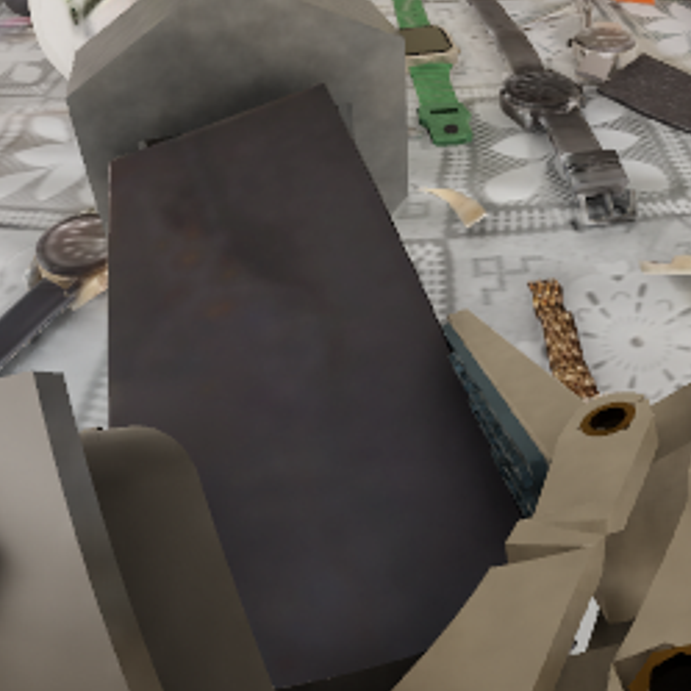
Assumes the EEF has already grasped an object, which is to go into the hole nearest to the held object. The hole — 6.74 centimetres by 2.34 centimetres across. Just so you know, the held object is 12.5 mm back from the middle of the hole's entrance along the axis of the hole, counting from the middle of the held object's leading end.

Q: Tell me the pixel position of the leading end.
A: x=227, y=150
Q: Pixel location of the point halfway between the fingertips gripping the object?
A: x=287, y=410
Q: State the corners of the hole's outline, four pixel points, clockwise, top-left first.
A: x=137, y=141, x=351, y=102, x=355, y=164, x=152, y=202
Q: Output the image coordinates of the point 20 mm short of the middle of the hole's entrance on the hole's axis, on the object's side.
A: x=260, y=190
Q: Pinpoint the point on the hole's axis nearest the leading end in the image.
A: x=256, y=176
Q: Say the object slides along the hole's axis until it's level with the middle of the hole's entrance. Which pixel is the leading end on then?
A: x=223, y=128
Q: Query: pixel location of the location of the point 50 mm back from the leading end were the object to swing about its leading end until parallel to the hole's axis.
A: x=252, y=262
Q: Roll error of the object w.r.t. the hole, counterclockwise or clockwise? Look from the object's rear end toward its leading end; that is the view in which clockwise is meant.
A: counterclockwise
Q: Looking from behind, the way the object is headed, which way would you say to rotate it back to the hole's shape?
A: Clockwise.
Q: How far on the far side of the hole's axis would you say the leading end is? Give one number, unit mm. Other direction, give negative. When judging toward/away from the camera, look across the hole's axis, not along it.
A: -11.4
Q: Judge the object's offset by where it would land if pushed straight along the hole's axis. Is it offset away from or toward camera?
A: Toward
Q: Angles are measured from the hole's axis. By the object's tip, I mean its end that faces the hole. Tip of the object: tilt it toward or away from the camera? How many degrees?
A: Away, 5.1°
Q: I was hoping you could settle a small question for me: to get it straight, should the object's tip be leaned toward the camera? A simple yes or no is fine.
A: No
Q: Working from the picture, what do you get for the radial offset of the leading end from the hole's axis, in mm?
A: 13.1 mm
